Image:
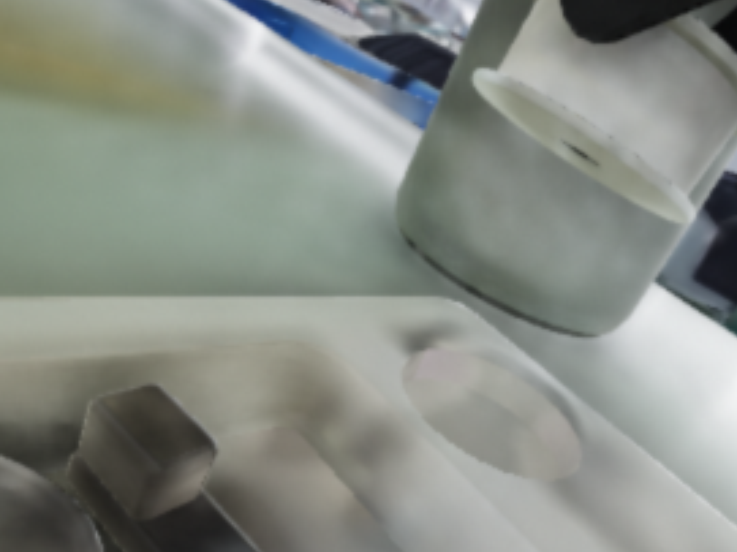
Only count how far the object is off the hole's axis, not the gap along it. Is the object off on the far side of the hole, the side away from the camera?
No

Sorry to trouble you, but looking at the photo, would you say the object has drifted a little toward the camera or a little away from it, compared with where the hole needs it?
toward

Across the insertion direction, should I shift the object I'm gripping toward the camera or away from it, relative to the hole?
I should shift it away from the camera.

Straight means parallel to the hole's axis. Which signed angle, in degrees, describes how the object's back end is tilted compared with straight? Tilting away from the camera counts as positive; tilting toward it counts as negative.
+9°

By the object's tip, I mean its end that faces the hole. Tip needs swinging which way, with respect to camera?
Away from the camera.

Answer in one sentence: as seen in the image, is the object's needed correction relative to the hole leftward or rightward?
Its needed correction is rightward.

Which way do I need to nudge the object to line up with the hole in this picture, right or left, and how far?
Right, 6 mm

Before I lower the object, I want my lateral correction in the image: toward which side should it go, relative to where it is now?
The right.

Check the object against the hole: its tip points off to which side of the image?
Left
